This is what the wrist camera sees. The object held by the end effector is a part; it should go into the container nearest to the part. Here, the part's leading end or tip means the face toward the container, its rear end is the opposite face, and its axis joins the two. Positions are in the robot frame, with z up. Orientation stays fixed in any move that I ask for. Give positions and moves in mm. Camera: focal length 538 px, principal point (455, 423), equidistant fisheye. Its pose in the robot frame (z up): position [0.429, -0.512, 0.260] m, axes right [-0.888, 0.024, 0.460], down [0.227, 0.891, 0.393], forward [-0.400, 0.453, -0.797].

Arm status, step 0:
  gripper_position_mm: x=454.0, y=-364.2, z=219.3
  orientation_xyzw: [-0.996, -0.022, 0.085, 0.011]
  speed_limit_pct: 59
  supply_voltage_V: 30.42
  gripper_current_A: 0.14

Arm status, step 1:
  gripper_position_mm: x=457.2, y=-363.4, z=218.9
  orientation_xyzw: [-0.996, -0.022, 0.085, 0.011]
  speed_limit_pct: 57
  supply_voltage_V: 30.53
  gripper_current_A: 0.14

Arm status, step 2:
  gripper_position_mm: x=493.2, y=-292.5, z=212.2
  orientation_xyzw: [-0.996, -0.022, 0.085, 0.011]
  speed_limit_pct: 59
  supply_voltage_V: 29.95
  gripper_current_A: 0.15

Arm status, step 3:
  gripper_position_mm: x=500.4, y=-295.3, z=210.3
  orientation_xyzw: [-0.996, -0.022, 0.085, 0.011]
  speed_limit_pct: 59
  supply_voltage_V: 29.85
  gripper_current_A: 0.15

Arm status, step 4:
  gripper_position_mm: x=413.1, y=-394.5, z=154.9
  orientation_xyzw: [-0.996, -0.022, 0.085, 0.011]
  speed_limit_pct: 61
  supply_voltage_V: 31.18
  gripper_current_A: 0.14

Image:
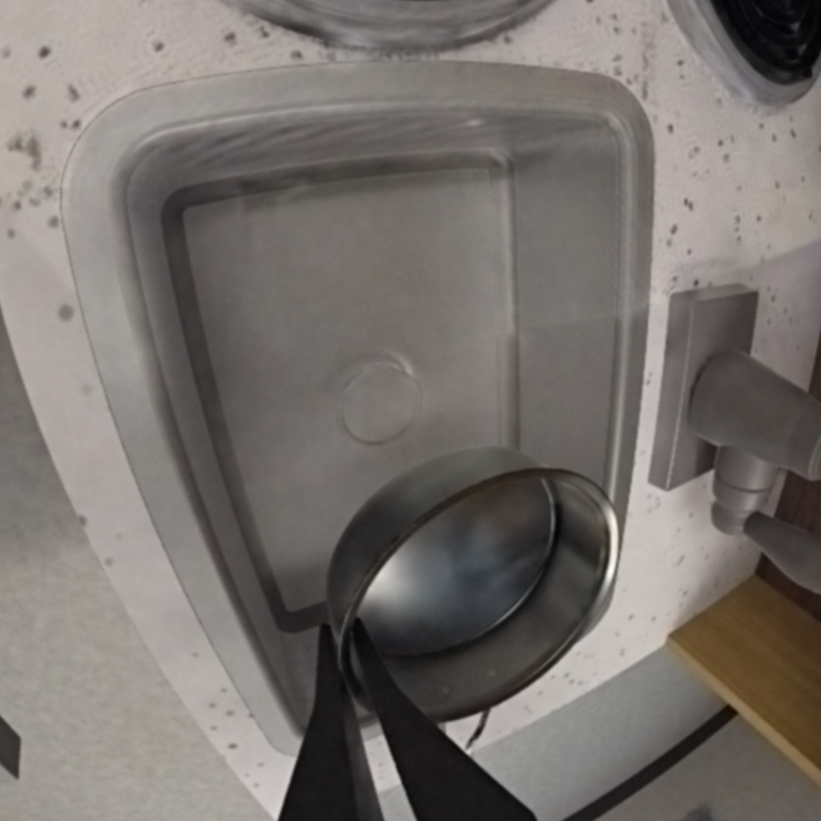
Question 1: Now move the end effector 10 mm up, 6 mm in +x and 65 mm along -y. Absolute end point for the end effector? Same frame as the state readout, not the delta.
x=419.1, y=-459.5, z=164.9
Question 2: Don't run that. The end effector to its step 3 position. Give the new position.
x=500.4, y=-295.3, z=210.3
